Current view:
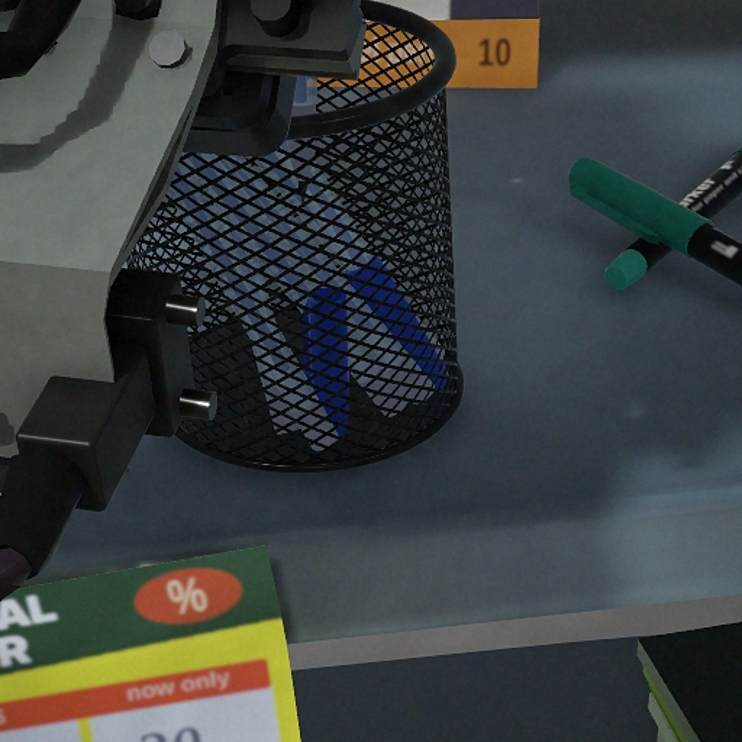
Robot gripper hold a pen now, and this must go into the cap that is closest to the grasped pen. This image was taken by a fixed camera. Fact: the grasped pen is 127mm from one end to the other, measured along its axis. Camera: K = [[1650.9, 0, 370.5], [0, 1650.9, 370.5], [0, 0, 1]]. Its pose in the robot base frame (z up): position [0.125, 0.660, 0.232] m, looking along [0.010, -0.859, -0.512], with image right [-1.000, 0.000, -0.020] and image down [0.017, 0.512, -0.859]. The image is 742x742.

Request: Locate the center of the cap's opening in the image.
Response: (327, 295)
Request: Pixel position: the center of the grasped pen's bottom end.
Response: (303, 202)
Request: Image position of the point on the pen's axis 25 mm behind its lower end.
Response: (300, 100)
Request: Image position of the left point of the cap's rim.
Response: (311, 296)
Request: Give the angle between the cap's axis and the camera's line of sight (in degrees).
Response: 62 deg
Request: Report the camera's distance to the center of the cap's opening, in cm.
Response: 40.3 cm
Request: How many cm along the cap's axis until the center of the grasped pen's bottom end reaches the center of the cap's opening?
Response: 2.6 cm
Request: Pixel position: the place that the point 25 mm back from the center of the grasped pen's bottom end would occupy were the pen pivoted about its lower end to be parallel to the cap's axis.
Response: (298, 101)
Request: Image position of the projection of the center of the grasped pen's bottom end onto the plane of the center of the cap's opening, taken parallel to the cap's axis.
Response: (307, 301)
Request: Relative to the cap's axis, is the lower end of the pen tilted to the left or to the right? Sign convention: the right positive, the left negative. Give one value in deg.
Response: -1
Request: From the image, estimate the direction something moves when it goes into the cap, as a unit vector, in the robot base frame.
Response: [0.00, 0.00, -1.00]
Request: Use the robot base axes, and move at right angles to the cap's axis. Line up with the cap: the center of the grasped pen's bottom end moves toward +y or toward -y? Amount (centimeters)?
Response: -y, 0.3 cm
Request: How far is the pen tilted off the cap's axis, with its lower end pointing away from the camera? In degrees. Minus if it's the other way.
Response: -2
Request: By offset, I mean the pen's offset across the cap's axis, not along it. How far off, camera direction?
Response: 2 mm too close to the camera.
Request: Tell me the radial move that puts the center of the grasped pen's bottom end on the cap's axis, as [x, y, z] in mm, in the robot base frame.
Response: [-4.7, -2.7, 0.0]
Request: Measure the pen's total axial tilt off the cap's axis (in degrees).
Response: 2 deg
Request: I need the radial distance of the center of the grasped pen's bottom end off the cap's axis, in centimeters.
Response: 0.5 cm
